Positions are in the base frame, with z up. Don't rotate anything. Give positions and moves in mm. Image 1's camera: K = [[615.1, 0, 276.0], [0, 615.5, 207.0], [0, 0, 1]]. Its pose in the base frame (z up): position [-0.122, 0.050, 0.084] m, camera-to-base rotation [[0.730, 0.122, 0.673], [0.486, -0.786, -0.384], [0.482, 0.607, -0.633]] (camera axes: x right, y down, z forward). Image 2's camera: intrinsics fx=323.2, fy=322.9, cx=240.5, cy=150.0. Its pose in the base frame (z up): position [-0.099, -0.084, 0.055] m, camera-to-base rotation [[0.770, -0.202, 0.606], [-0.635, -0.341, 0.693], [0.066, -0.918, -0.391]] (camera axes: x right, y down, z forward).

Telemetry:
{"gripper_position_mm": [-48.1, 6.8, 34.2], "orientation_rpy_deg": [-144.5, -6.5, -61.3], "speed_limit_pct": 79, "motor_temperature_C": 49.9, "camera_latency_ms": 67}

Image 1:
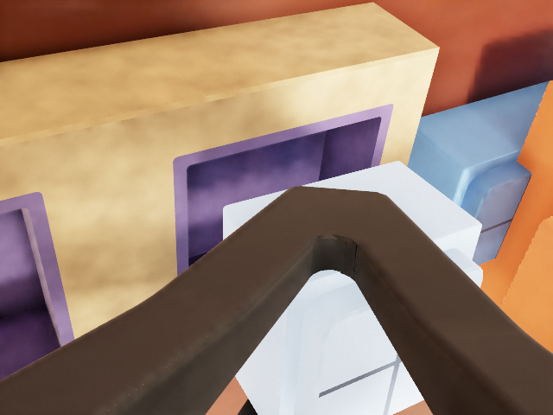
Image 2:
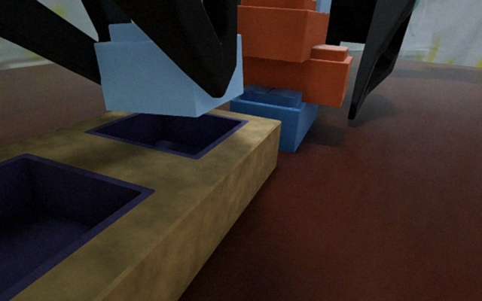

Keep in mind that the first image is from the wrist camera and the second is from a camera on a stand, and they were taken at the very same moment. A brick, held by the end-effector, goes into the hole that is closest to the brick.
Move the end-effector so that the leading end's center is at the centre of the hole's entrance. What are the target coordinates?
[-49.5, 8.1, 25.6]

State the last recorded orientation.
[-144.5, -6.5, -61.3]

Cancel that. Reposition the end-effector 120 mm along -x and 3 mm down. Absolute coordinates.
[-168.1, 6.8, 31.2]
